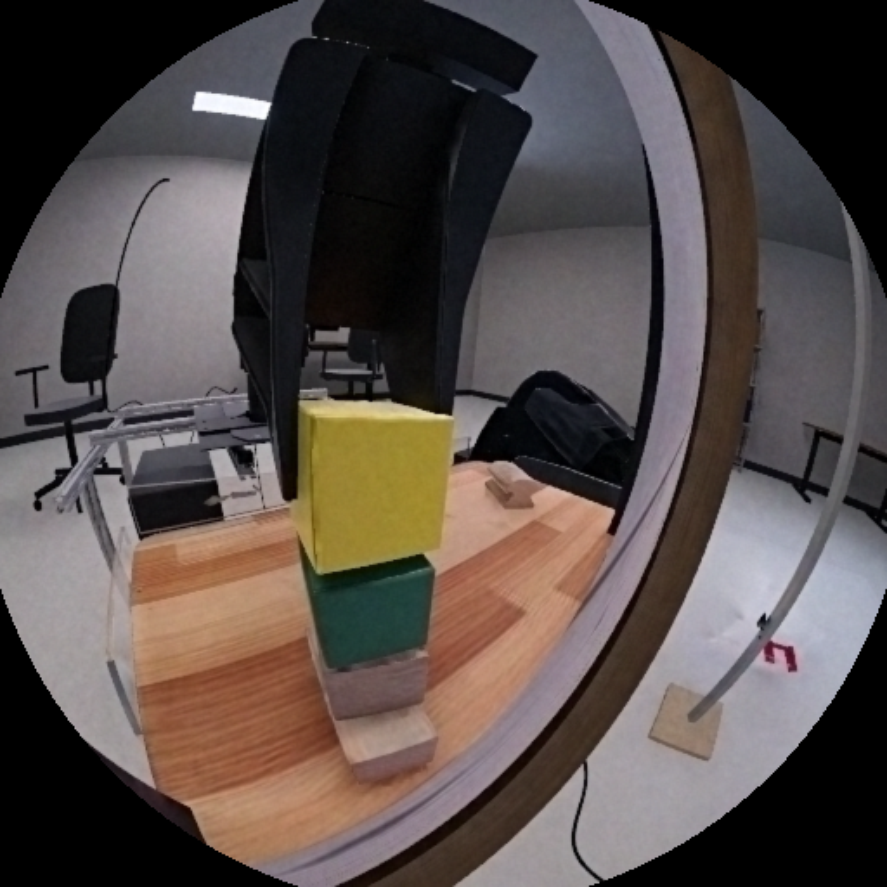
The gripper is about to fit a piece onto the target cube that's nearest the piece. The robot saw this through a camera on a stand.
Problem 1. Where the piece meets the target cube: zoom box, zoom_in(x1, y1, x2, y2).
zoom_in(160, 330, 510, 680)
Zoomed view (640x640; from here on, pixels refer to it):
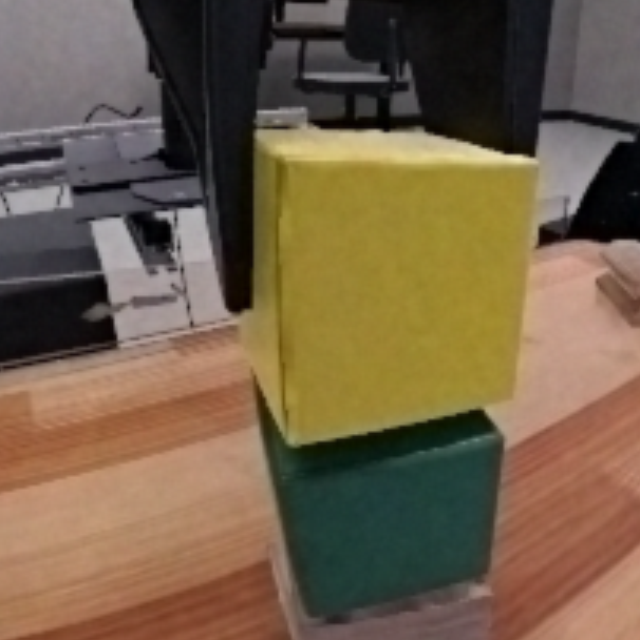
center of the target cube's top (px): (363, 391)
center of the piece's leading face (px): (364, 371)
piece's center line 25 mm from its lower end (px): (370, 180)
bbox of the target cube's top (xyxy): [247, 327, 511, 482]
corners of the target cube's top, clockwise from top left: (247, 348), (426, 327), (511, 436), (272, 482)
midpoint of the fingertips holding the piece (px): (385, 281)
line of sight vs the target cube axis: 56°
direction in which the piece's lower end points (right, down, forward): [-0.10, 0.98, 0.19]
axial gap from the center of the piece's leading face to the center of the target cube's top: 2.9 mm
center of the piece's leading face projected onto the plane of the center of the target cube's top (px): (365, 389)
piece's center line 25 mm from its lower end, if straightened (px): (363, 184)
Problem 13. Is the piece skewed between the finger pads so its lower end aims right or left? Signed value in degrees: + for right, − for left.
1
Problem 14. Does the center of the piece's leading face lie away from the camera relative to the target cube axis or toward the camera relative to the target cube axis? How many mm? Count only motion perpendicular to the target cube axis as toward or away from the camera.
away, 0.5 mm
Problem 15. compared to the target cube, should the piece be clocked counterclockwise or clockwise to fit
clockwise
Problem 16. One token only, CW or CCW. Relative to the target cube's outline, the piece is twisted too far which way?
CCW
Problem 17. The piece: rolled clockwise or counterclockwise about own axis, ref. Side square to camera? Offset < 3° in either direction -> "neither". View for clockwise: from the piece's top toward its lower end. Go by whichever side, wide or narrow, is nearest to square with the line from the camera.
counterclockwise
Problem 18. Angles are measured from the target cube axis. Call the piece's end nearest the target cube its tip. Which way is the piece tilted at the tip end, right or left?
Left
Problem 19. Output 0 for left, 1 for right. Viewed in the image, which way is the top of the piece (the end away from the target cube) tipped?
1
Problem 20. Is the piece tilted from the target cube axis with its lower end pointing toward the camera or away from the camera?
toward
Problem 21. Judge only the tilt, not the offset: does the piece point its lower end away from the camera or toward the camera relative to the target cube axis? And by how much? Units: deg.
toward, 5°
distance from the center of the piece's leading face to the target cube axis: 0.6 mm
